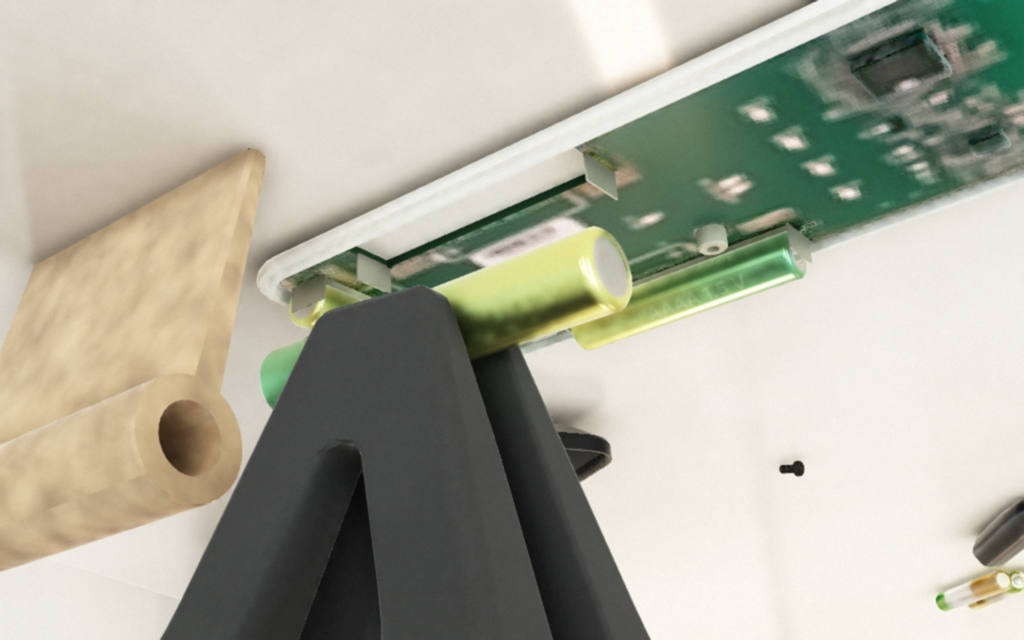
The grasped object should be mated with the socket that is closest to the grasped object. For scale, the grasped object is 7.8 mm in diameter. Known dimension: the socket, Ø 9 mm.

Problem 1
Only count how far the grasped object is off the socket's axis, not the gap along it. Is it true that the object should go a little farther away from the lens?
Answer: Yes

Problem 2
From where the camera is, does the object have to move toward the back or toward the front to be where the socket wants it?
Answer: back

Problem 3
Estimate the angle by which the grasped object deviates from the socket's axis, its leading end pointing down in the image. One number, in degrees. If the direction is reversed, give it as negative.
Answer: -1

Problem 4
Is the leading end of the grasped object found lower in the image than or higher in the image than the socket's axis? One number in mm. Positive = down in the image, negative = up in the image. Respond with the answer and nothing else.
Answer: -1.7
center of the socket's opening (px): [190, 437]
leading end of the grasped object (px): [279, 387]
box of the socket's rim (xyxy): [158, 399, 221, 476]
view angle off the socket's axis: 42°
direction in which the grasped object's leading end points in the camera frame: [-0.80, 0.28, 0.53]
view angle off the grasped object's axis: 47°
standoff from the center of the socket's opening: 17.6 mm
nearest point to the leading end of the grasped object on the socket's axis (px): [298, 397]
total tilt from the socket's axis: 1°
